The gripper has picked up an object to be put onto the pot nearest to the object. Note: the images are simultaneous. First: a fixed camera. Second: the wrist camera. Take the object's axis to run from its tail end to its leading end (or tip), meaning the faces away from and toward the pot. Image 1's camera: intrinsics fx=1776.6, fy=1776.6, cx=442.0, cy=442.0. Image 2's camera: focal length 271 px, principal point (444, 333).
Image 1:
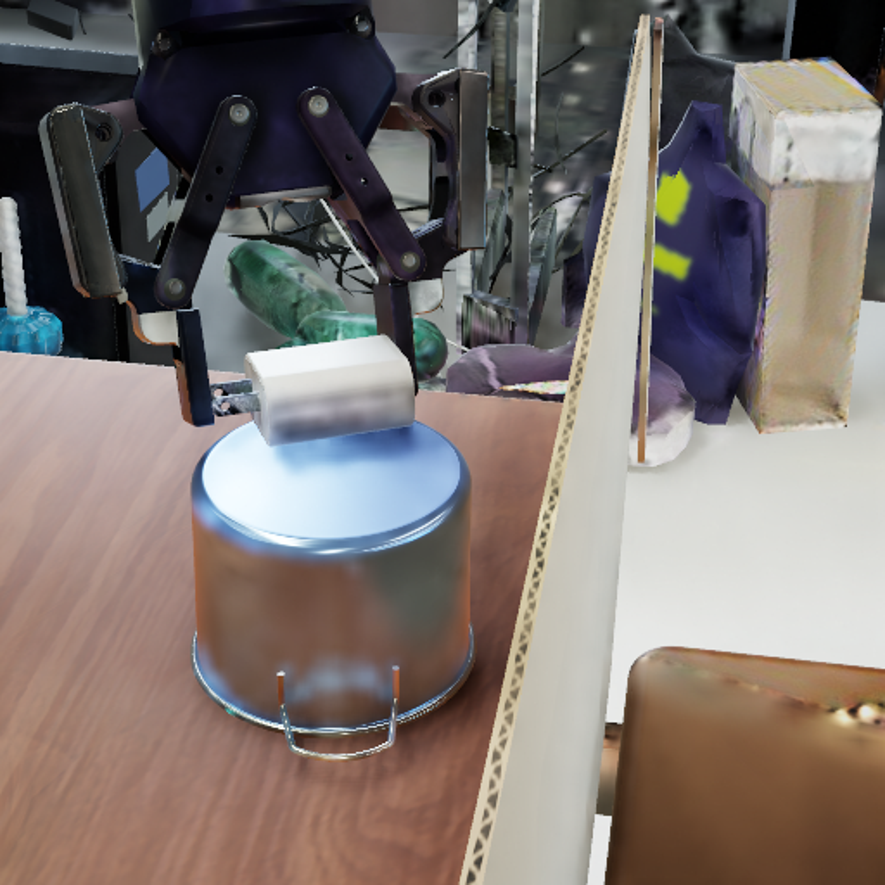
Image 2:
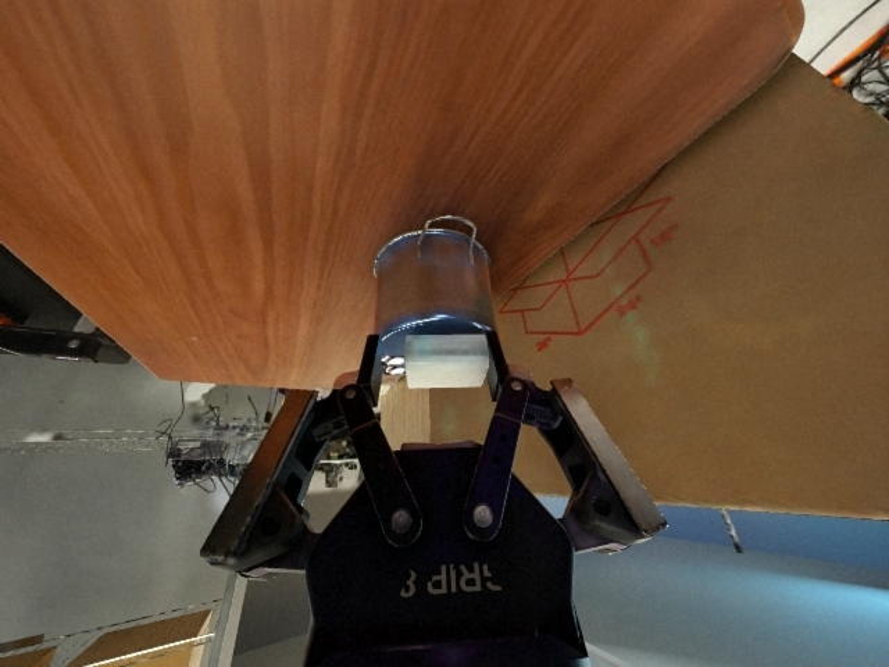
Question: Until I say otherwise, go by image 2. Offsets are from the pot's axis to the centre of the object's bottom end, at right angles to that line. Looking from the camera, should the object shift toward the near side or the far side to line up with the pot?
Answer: Far side

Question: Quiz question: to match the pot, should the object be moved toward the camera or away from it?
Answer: Away from it

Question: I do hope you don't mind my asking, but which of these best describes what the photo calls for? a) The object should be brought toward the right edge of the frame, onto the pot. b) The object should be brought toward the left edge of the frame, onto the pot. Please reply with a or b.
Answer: b

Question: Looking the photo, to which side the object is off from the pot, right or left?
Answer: Right

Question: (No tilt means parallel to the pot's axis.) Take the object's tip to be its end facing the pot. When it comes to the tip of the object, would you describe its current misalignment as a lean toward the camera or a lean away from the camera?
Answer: Away

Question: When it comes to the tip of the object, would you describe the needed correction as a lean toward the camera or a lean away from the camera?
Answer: Toward

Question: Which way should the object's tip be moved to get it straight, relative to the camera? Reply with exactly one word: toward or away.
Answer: toward
